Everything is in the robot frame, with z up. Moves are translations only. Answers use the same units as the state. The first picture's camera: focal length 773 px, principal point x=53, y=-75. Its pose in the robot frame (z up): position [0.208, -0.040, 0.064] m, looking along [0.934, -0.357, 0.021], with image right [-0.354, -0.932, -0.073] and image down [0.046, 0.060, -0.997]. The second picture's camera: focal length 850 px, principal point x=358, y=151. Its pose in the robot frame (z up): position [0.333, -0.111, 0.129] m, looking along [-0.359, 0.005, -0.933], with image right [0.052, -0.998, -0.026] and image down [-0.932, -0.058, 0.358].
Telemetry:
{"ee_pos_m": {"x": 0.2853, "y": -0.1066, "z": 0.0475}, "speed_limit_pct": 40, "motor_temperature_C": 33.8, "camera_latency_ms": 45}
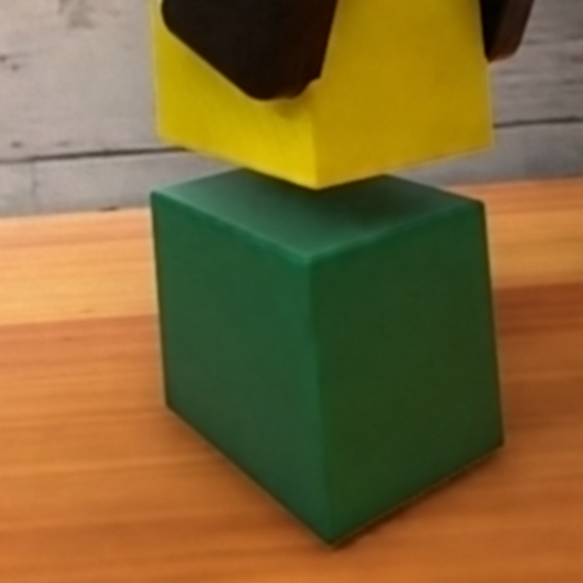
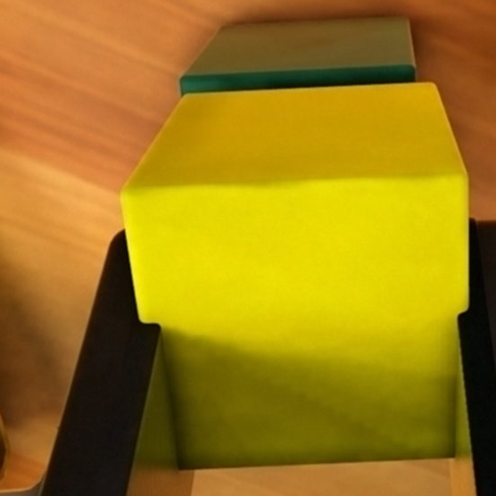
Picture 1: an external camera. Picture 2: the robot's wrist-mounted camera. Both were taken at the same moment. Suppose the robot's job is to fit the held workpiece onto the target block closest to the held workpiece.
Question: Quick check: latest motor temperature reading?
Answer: 33.8 C

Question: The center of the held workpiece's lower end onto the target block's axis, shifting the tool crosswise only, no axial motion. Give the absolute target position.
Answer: {"x": 0.2854, "y": -0.1046, "z": 0.0475}

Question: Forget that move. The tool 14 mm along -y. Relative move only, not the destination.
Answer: {"x": 0.0000, "y": -0.0140, "z": 0.0000}
